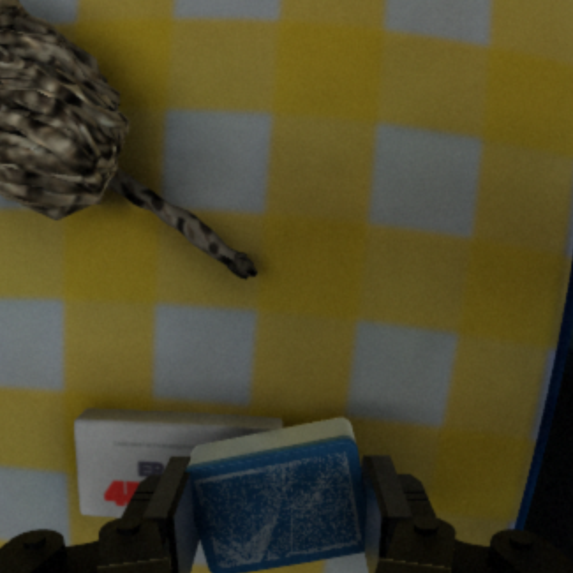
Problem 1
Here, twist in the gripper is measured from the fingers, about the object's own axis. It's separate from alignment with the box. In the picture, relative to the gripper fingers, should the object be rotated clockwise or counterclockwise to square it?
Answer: It should be rotated clockwise.
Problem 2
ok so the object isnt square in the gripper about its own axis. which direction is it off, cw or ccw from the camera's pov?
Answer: ccw
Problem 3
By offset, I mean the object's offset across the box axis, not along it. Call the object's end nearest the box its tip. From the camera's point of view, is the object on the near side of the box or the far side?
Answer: The near side.
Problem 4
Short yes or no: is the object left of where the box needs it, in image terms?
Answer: No
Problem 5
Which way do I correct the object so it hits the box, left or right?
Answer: left
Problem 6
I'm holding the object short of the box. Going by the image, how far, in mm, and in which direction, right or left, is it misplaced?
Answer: 28.8 mm, right
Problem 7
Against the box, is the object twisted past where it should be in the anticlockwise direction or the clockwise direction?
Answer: anticlockwise
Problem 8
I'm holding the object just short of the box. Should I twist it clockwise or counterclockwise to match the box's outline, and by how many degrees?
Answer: Clockwise, 15.3 degrees.
